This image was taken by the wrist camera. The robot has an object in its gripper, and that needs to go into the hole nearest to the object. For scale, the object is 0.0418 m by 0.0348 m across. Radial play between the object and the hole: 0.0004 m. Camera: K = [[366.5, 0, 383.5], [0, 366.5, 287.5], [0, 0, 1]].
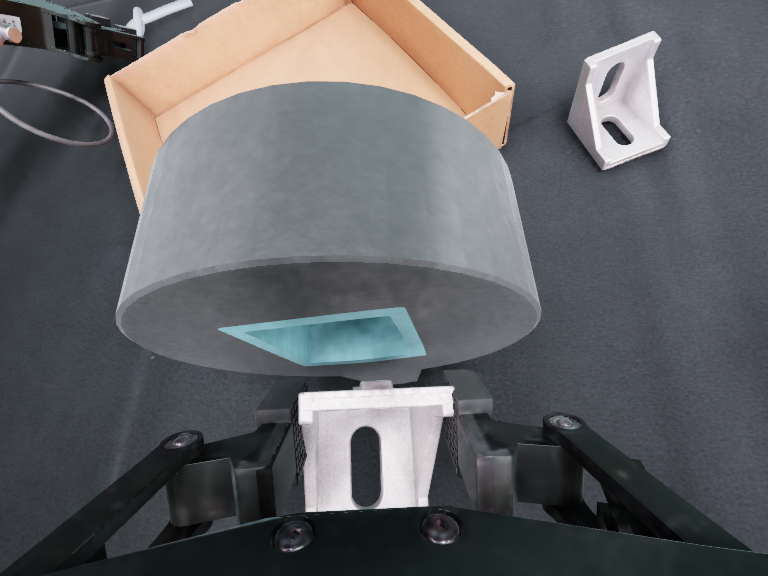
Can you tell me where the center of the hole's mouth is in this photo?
(342, 345)
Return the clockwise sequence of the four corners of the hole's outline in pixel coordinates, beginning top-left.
(242, 332), (389, 315), (415, 354), (312, 364)
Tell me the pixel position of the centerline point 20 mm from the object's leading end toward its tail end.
(371, 463)
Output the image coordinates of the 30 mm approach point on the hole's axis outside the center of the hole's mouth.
(342, 462)
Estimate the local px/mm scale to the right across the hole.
3.6
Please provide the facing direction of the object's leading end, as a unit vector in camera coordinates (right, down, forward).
[-0.05, -0.96, 0.29]
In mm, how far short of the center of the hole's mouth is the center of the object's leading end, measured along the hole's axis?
11 mm
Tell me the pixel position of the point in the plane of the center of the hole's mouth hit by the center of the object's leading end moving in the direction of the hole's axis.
(367, 345)
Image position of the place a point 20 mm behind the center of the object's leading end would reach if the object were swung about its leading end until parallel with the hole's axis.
(371, 464)
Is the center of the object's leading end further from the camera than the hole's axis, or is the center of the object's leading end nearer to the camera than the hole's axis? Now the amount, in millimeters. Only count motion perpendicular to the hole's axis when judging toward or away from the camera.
1 mm further
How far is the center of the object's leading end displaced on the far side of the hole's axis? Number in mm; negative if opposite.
1
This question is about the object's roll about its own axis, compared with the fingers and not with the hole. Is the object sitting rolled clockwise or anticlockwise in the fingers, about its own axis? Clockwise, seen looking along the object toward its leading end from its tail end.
clockwise
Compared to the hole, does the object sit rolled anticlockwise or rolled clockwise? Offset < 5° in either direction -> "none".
clockwise
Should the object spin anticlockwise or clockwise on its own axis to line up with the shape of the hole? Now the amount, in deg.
19.9° anticlockwise
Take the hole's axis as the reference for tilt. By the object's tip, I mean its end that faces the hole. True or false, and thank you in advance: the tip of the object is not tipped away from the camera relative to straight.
True
